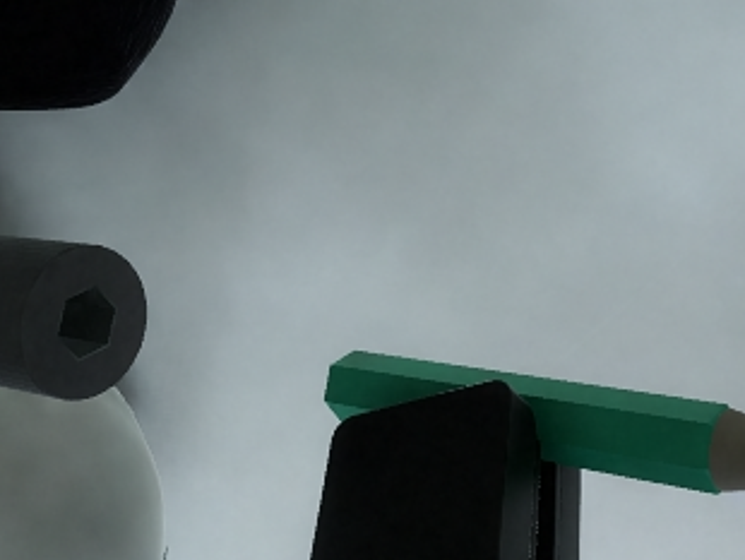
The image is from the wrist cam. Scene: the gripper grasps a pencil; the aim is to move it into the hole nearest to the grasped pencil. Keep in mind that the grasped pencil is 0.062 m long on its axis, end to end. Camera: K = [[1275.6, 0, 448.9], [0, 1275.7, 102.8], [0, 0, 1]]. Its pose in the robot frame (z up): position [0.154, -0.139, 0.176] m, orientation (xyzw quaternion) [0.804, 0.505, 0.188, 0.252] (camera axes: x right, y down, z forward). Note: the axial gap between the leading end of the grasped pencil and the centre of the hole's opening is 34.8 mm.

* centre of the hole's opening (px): (87, 322)
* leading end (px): (345, 385)
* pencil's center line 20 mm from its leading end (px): (484, 409)
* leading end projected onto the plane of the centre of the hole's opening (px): (148, 352)
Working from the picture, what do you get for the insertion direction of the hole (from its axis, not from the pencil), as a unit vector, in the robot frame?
[0.00, -0.86, -0.52]
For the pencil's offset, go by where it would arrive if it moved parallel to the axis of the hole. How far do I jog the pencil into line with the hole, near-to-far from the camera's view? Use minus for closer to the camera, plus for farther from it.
-11.0 mm
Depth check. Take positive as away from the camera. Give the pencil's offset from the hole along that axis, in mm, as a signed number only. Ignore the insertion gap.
+11.0
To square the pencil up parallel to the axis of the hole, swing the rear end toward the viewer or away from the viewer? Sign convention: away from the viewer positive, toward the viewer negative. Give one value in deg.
0
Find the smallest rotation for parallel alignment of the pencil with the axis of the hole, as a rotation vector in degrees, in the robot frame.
[0, 0, 0]
